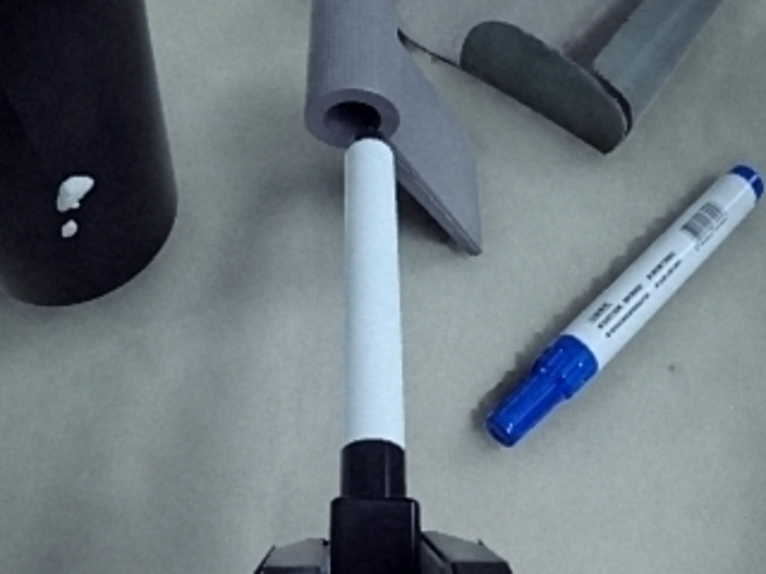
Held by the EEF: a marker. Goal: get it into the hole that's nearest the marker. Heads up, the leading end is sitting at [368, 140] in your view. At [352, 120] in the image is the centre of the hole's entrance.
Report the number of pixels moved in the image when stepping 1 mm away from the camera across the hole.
3.1

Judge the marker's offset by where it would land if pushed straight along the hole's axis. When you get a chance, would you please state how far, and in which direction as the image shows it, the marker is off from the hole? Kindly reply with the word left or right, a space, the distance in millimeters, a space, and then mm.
right 3 mm

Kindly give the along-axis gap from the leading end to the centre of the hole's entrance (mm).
7 mm

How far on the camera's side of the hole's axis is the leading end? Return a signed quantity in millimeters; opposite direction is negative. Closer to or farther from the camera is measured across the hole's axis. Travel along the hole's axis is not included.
2

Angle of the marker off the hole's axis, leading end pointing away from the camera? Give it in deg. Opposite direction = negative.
11

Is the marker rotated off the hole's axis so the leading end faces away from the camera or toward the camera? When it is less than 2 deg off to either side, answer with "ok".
away

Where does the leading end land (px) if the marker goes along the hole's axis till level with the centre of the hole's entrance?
[368, 113]

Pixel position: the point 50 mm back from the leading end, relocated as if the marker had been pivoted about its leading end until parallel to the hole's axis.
[368, 364]
